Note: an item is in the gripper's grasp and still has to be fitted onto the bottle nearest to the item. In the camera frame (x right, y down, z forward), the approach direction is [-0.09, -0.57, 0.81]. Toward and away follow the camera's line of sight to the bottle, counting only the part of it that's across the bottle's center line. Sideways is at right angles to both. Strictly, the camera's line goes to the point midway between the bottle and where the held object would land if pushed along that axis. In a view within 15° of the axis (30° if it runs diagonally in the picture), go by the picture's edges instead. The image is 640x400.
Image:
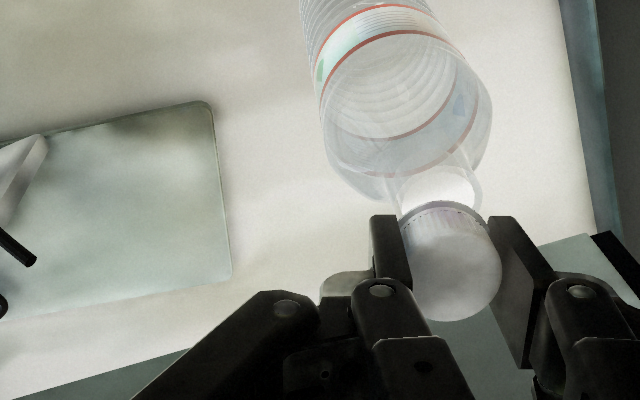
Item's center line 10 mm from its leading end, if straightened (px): [448, 272]
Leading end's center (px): [438, 247]
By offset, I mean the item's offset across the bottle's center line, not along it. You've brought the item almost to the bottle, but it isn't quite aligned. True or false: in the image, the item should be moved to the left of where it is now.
False
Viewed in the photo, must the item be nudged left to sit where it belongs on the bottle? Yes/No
No
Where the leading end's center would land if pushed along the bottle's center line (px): [417, 193]
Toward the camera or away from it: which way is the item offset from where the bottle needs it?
Toward
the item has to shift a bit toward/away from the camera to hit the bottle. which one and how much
away, 6.3 mm
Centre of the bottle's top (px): [438, 203]
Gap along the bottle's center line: 25.2 mm
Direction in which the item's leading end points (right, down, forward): [0.00, -0.38, 0.92]
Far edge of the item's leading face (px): [455, 289]
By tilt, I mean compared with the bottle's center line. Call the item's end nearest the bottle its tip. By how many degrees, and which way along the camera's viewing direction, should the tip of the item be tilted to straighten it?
14° toward the camera
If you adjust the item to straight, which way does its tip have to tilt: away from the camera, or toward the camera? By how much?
Toward the camera, 14 degrees
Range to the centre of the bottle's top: 19.6 cm
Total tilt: 14 degrees
